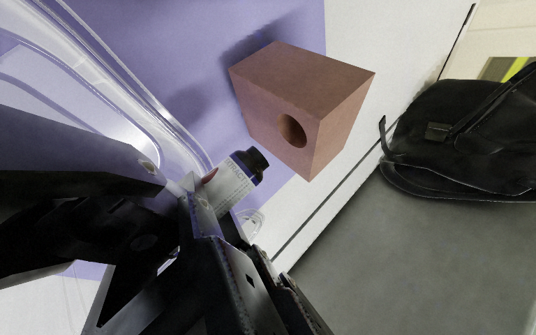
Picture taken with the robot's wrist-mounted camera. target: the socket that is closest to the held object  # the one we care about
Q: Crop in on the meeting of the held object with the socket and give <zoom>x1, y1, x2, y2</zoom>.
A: <zoom>190, 70, 340, 220</zoom>
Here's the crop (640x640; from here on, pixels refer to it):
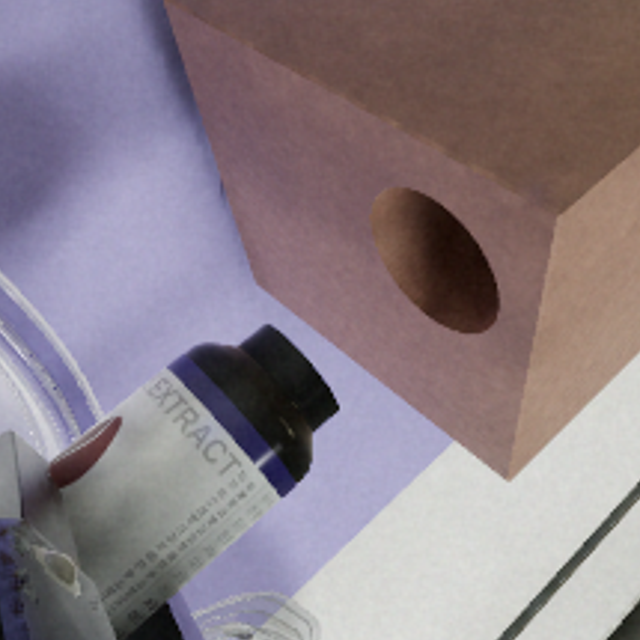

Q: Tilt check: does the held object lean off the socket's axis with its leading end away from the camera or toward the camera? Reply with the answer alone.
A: Toward

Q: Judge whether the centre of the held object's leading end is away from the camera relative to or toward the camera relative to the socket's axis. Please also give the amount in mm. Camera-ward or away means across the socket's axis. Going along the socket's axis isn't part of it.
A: Toward, 5.2 mm

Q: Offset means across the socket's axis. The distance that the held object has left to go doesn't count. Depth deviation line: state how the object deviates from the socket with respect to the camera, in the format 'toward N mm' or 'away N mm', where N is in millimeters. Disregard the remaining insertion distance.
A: toward 5.2 mm
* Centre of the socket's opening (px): (431, 264)
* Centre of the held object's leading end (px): (300, 368)
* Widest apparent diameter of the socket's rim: 173 px
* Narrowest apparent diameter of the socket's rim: 89 px
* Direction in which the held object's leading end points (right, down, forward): [0.74, -0.65, 0.17]
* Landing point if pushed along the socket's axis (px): (442, 250)
